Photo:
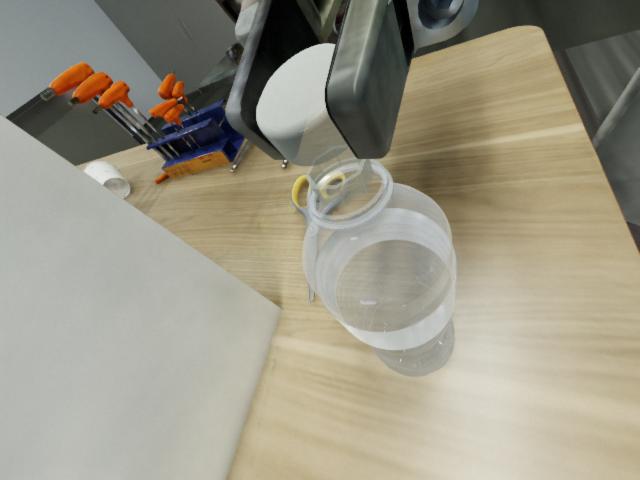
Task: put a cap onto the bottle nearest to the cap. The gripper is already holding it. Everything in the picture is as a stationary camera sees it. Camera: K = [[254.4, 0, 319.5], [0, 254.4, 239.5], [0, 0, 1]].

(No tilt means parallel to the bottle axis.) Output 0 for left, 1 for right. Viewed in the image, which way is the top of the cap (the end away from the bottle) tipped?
0
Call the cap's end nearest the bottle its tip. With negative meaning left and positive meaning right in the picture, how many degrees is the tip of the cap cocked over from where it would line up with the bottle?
8°
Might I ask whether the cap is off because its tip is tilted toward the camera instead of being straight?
No
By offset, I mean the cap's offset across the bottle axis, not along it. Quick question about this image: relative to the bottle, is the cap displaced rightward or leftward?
It's displaced rightward.
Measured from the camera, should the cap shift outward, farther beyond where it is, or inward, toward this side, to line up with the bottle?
Outward
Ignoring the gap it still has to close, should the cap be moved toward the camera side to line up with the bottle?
No
